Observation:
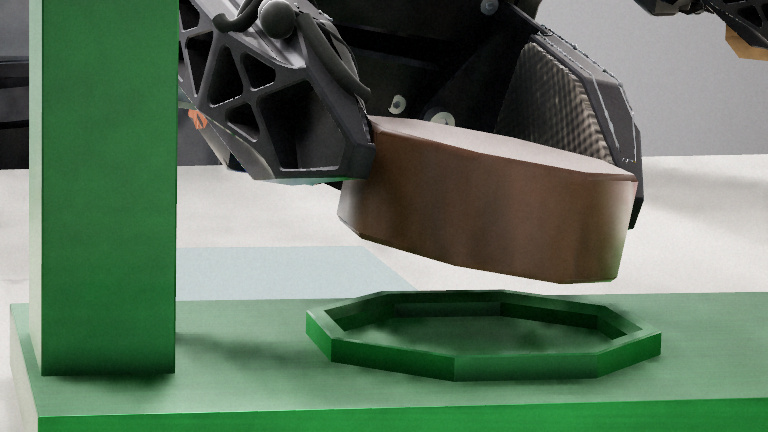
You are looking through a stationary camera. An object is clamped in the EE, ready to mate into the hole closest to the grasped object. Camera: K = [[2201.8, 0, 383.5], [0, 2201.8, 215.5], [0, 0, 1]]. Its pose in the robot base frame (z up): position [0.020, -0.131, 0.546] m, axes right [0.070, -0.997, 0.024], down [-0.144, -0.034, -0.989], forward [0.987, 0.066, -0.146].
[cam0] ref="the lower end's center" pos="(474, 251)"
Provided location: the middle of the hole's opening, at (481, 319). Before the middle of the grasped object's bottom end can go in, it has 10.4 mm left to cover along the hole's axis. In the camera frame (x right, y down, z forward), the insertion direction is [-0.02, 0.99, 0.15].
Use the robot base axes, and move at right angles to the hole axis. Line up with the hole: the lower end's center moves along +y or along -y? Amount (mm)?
-y, 1.7 mm

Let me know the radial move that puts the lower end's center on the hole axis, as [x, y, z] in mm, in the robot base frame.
[-5.3, -1.7, 0.0]

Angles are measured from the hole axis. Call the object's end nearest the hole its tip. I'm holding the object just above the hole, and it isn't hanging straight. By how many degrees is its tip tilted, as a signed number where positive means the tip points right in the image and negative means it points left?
-10°

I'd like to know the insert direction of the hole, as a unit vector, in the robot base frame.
[0.00, 0.00, -1.00]

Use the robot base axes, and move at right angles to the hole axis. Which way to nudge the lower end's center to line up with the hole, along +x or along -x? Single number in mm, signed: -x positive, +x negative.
5.3

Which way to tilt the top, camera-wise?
Toward the camera.

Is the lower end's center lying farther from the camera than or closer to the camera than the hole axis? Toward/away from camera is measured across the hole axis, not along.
farther

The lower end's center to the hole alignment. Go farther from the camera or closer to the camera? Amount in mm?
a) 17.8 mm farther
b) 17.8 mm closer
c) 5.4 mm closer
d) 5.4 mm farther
c

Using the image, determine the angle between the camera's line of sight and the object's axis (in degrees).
83 deg

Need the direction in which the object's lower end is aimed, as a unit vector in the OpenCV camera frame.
[-0.20, 0.97, 0.12]

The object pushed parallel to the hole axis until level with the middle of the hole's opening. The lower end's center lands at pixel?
(472, 313)

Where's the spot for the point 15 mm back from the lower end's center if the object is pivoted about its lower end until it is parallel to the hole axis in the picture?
(476, 160)
